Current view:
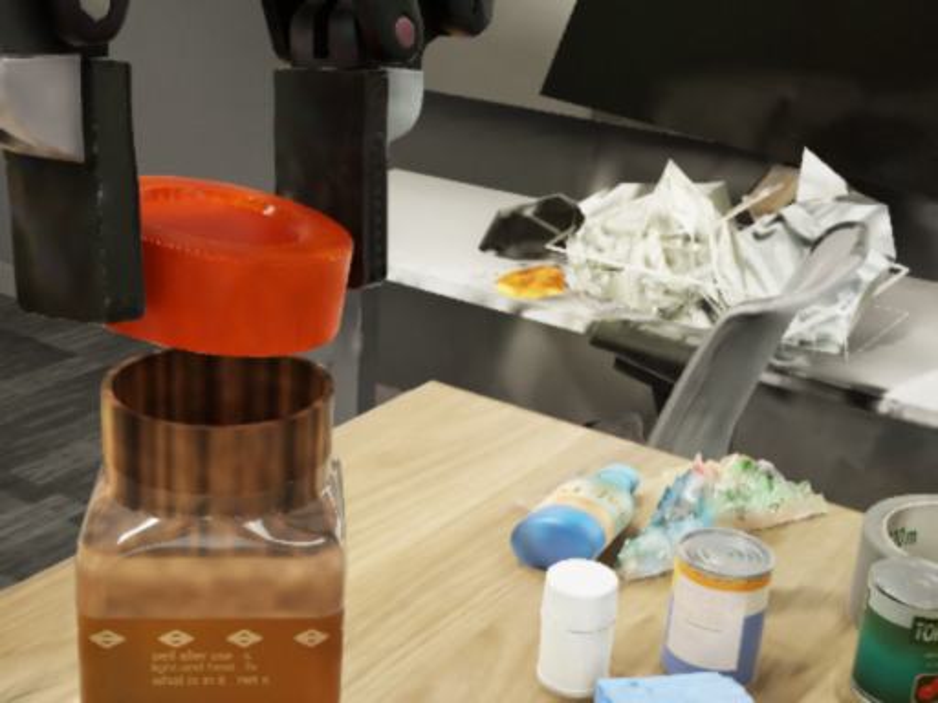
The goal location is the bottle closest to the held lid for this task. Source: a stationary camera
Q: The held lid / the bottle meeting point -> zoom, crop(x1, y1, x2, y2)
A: crop(0, 60, 510, 570)
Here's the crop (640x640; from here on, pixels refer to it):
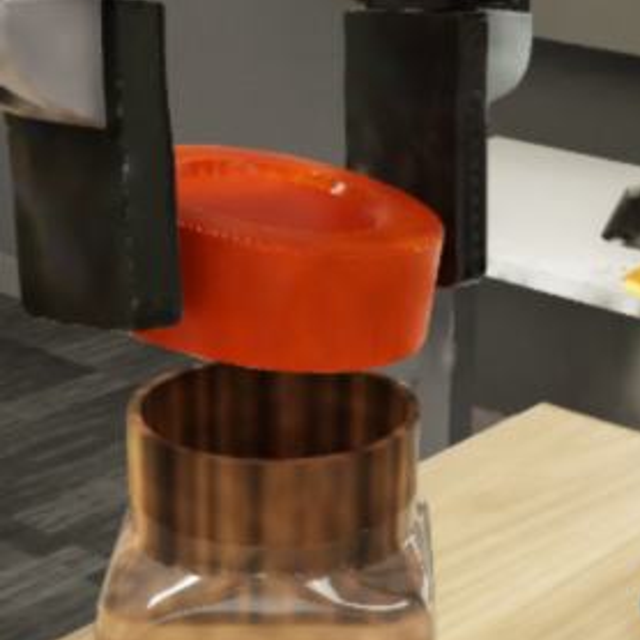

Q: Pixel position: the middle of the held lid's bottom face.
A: [256, 305]

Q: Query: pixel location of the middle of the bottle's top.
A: [275, 406]

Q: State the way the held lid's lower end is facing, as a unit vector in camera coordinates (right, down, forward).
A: [-0.22, 0.92, 0.33]

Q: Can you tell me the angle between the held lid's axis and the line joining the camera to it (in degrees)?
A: 70 degrees

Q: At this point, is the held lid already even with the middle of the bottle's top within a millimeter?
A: no

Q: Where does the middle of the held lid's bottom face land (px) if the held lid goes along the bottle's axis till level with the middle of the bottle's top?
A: [256, 393]

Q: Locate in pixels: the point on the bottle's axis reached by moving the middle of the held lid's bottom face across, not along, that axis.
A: [274, 317]

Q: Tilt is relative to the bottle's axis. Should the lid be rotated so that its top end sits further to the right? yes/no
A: no

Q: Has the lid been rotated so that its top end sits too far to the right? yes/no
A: yes

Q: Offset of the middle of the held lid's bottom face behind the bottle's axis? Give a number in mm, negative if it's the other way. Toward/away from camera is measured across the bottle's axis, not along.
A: 4.6

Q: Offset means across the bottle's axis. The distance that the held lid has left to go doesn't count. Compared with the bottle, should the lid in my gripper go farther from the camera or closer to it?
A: It should go closer to the camera.

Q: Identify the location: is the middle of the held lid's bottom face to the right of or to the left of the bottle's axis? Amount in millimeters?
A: left, 2.4 mm

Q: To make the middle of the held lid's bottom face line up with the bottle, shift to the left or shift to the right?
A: right
